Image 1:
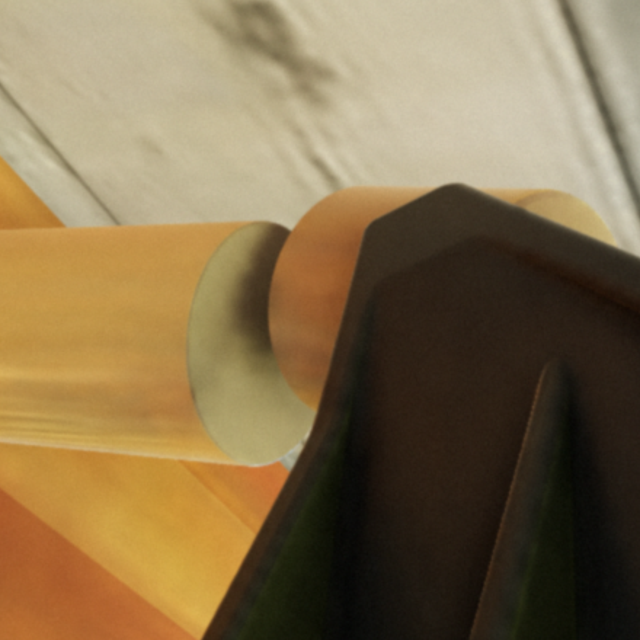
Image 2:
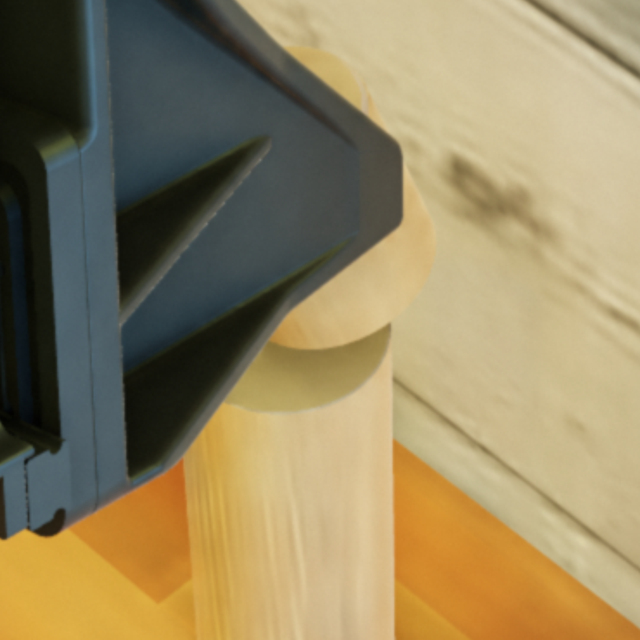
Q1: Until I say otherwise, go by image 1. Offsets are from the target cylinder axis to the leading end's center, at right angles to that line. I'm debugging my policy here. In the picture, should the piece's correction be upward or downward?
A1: Downward
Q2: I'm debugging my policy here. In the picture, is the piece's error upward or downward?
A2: Upward
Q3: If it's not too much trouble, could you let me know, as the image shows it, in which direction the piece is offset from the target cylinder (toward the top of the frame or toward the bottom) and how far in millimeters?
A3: Toward the top of the frame, 5.0 mm
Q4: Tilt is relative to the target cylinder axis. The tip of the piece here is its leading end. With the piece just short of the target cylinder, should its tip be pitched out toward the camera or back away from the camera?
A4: Out toward the camera
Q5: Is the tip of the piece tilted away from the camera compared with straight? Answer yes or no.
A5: yes
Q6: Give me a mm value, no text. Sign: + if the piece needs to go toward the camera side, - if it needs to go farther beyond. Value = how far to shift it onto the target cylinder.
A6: 6.5
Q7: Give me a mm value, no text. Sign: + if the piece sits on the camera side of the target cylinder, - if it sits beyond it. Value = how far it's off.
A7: -6.5
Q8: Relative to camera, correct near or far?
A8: Near
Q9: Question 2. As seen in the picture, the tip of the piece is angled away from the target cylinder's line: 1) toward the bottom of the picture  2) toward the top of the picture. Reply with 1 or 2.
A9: 2
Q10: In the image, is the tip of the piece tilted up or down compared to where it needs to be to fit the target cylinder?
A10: up
